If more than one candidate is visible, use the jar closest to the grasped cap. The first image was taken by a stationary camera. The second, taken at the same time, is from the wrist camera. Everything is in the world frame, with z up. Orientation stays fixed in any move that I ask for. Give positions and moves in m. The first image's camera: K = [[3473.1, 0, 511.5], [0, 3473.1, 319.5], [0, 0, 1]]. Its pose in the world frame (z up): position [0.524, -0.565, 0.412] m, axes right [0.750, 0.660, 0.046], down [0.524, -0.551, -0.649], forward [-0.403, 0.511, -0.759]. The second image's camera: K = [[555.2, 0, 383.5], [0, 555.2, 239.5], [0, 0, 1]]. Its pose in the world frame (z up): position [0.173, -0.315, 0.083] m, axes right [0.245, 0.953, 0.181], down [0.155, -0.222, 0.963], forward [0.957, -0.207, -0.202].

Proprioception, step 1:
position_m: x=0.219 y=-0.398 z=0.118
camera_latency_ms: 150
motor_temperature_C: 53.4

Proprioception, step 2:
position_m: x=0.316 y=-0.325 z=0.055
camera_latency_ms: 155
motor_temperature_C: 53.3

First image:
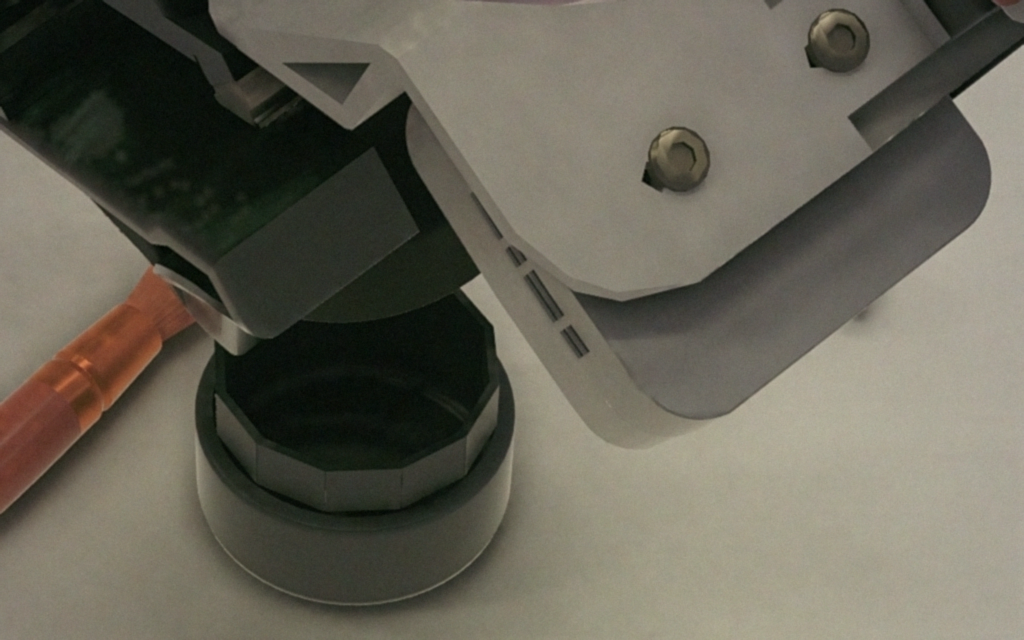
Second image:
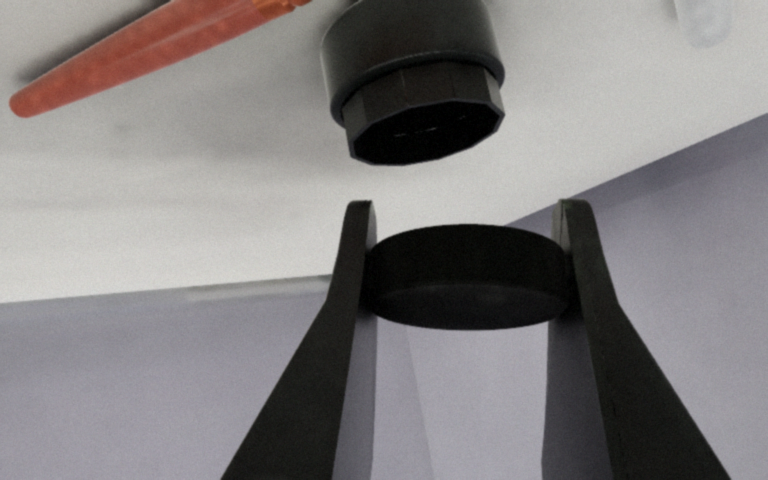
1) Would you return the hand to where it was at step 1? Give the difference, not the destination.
x=-0.097 y=-0.073 z=0.063
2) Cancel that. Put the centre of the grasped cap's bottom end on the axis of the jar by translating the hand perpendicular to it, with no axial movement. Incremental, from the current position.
x=0.000 y=-0.003 z=0.000
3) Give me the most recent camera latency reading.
155 ms
